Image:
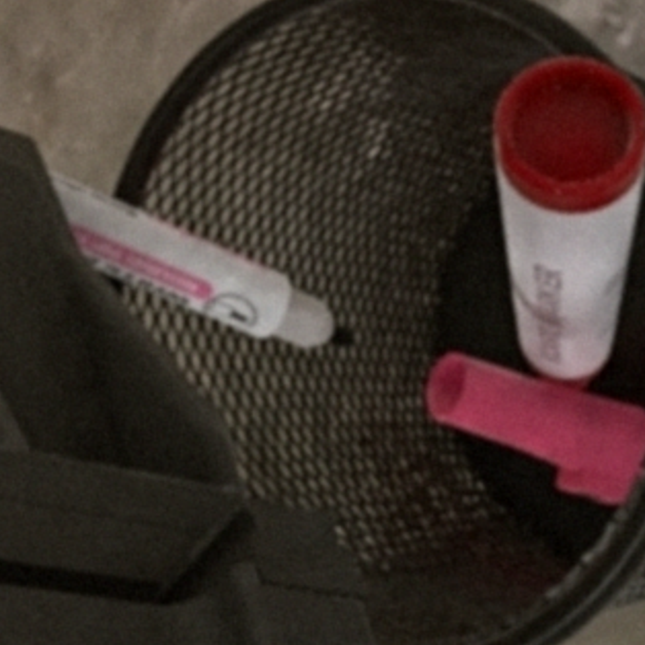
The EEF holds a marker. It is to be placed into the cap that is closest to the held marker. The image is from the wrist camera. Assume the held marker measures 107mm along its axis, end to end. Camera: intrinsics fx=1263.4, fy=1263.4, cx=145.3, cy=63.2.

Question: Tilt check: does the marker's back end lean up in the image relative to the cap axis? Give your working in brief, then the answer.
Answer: Leading end at (355, 343)
30 mm back along its center line: (187, 269)
If it were straight, that would be at (180, 282)
The difference has a component of 14.4 px up in the image
At about 6.9 px/mm, that's 14.4 / 6.9 = 2.1 mm
Its back end leans asin(2.1 / 30) = 4° that way, so its leading end points down in the image
So: yes
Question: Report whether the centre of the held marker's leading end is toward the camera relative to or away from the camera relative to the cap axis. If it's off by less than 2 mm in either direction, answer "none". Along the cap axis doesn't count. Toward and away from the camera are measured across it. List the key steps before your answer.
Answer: Leading end at (355, 343), cap at (445, 385)
Gap along the axis ≈ 17.4 mm
Pushed straight in, it lands at (449, 375)
Its miss has a component of 0.9 px toward the camera
Scale that way ≈ 3.6 px/mm
Offset = 0.9 / 3.6 = 0.2 mm
So: none
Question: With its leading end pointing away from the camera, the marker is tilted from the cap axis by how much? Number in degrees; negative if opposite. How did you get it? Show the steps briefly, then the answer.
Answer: If it were straight, the marker would be seen about 62° from end-on
It's seen about 60° from end-on
Its back end leans 62 - 60 = 2° toward the camera, so its leading end points away from the camera
So: 2
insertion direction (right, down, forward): [0.90, 0.36, 0.27]
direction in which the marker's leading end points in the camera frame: [0.86, 0.42, 0.28]
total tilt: 4 degrees
